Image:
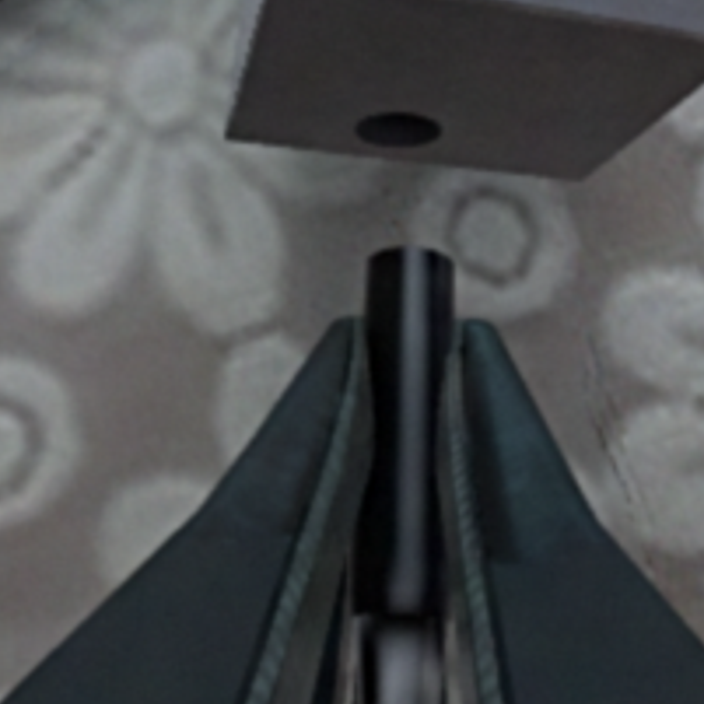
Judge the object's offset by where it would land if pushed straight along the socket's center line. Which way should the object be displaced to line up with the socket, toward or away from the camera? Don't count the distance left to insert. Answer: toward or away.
away

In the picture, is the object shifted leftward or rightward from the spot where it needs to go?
It's shifted rightward.

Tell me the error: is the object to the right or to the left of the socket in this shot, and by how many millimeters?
To the right, 2 millimeters

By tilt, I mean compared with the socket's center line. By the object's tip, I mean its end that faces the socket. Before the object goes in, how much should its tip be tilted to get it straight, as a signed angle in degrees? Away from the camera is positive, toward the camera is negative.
-9°

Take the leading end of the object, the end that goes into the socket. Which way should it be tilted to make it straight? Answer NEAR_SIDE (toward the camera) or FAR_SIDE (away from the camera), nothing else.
NEAR_SIDE

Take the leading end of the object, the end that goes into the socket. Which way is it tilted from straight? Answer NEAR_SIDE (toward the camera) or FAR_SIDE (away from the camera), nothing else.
FAR_SIDE
